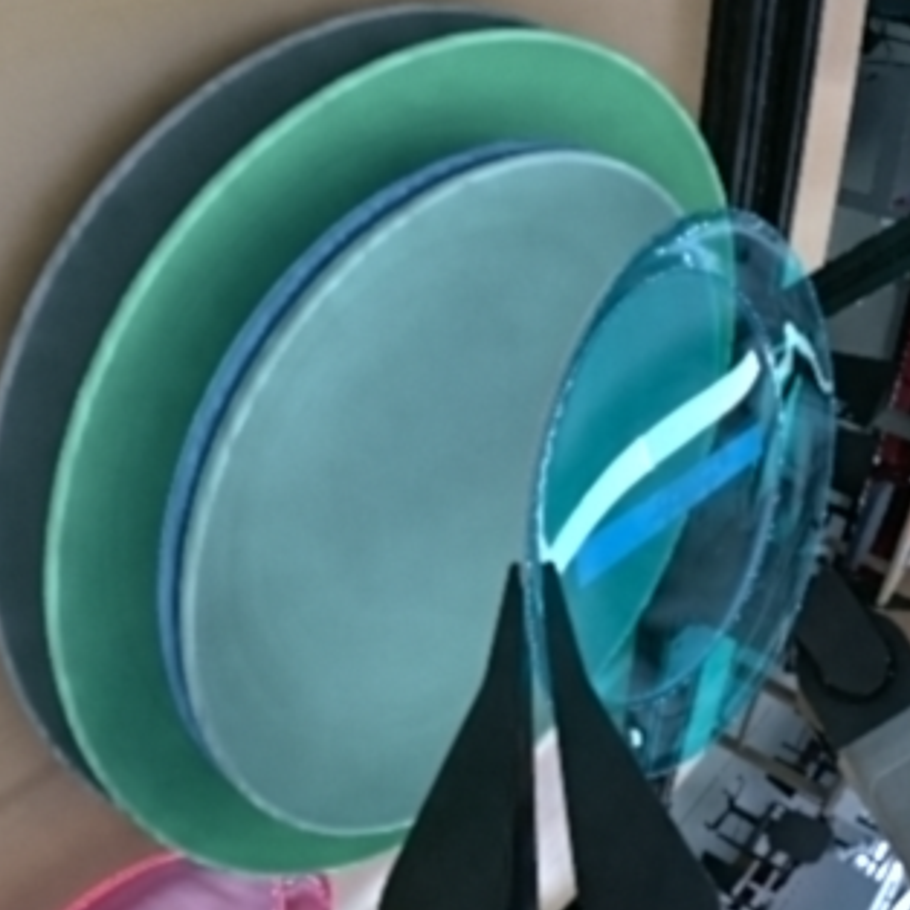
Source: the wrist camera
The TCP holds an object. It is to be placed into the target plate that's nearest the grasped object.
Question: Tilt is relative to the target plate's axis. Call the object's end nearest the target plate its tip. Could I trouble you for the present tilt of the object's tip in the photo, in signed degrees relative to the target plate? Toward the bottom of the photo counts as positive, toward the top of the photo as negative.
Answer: +11°
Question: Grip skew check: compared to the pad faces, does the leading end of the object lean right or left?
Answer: Left
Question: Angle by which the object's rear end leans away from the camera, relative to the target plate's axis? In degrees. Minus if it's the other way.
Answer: -11
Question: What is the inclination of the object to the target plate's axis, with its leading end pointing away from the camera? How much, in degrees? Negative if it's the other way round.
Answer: 11
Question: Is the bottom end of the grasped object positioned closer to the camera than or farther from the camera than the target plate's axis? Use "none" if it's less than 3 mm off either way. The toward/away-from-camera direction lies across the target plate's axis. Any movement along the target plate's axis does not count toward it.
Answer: Farther
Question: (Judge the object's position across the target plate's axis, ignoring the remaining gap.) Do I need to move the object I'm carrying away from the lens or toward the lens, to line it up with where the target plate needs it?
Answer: I need to move it toward the lens.
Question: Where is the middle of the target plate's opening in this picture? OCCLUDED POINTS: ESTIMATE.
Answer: (523, 530)
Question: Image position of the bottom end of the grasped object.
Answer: (682, 493)
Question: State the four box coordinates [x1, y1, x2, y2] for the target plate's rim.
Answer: [196, 164, 709, 821]
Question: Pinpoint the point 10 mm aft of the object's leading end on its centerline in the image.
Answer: (713, 499)
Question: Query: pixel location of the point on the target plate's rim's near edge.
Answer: (244, 421)
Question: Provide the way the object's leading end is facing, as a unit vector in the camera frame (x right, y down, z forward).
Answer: [-0.79, -0.14, 0.60]
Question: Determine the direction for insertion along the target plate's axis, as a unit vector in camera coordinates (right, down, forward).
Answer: [-0.80, -0.37, 0.47]
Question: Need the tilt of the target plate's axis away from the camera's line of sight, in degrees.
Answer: 59 deg
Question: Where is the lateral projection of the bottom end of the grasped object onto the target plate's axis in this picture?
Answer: (601, 574)
